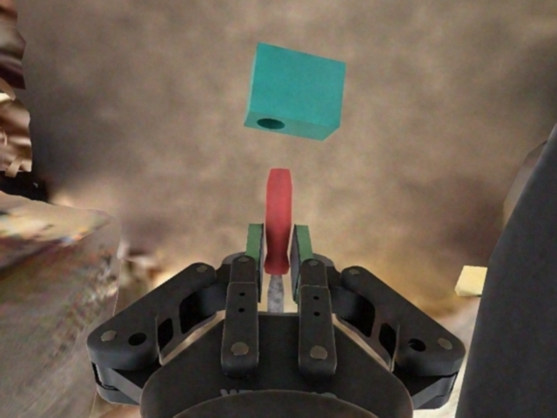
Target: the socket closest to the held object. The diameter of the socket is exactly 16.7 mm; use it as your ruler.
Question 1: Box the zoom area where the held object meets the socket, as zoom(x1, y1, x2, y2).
zoom(200, 100, 370, 270)
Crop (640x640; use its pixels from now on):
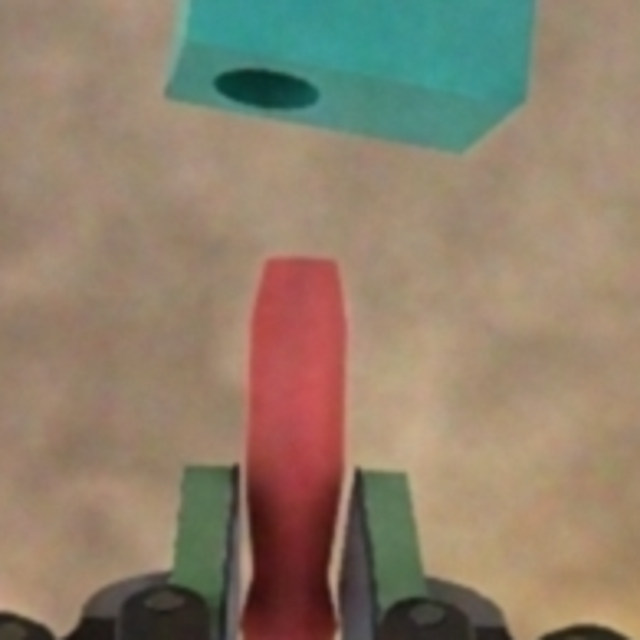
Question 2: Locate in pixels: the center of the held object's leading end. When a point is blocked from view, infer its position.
(301, 261)
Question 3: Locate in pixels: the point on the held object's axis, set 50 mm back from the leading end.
(291, 574)
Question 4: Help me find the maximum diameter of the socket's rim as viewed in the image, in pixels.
107 px
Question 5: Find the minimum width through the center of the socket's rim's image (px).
38 px
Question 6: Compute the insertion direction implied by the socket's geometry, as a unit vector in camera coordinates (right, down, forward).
[0.12, -0.99, 0.11]
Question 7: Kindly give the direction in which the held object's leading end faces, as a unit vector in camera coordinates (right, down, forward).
[0.03, -1.00, -0.01]
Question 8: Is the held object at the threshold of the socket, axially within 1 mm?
No
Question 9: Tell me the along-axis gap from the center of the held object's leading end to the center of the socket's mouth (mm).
25 mm
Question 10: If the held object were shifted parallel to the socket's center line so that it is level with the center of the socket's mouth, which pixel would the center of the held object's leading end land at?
(319, 110)
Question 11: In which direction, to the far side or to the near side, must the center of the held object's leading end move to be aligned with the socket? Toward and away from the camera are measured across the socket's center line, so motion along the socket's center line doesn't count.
Near side
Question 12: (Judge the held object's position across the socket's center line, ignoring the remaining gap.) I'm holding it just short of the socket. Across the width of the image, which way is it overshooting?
To the right.
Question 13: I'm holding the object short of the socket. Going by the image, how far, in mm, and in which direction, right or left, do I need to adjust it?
9 mm, left
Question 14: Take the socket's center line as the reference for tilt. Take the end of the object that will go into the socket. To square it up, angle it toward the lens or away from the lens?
Away from the lens
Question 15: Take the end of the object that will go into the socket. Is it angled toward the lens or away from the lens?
Toward the lens
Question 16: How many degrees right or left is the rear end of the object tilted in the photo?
5° right.
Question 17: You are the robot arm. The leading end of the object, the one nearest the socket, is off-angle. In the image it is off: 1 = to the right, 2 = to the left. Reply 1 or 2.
2
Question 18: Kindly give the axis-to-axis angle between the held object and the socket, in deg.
9°
